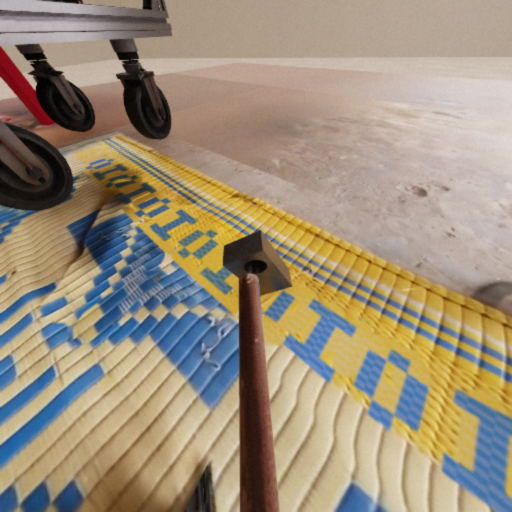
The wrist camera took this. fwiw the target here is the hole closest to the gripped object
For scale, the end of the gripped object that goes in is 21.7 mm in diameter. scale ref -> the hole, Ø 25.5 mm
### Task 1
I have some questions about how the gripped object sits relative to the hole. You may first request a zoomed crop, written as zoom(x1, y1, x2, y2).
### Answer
zoom(200, 220, 350, 370)
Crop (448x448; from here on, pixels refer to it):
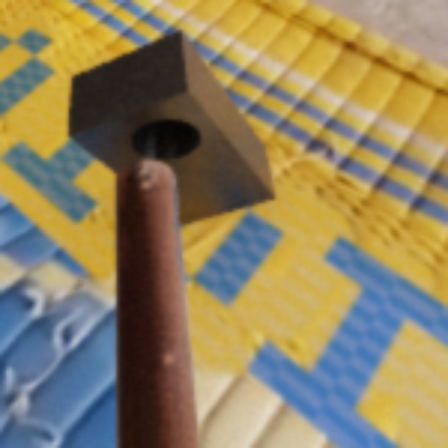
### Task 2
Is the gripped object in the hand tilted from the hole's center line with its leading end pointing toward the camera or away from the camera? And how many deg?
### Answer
away, 1.7°
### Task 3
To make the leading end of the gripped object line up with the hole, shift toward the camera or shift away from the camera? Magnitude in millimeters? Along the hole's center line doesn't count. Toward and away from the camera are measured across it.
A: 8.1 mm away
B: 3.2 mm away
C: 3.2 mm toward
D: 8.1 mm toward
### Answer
D
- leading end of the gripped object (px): (145, 175)
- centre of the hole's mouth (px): (165, 140)
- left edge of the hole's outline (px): (130, 142)
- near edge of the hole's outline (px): (165, 119)
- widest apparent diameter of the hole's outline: 70 px
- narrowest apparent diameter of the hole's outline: 40 px
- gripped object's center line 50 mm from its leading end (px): (151, 315)
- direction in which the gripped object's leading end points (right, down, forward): [-0.07, -0.77, 0.64]
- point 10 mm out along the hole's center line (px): (167, 164)
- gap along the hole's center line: 9.2 mm
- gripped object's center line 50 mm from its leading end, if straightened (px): (150, 317)
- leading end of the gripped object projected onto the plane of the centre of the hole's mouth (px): (144, 154)
